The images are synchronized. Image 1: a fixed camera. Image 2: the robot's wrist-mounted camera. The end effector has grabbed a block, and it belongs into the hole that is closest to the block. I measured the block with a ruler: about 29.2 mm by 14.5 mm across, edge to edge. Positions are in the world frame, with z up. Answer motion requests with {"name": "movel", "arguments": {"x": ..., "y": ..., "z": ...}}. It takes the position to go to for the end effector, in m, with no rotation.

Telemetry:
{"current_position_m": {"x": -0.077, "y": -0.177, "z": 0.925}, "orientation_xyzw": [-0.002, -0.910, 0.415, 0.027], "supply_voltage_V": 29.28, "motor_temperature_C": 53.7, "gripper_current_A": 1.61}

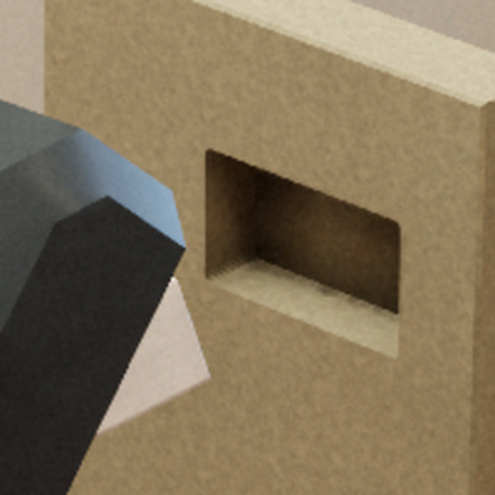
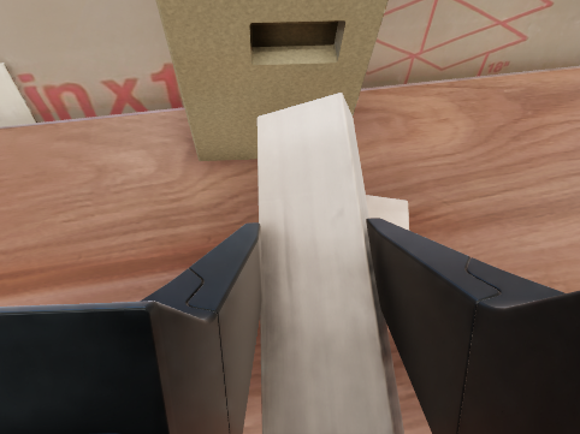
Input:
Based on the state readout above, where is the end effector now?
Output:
{"x": -0.077, "y": -0.177, "z": 0.925}
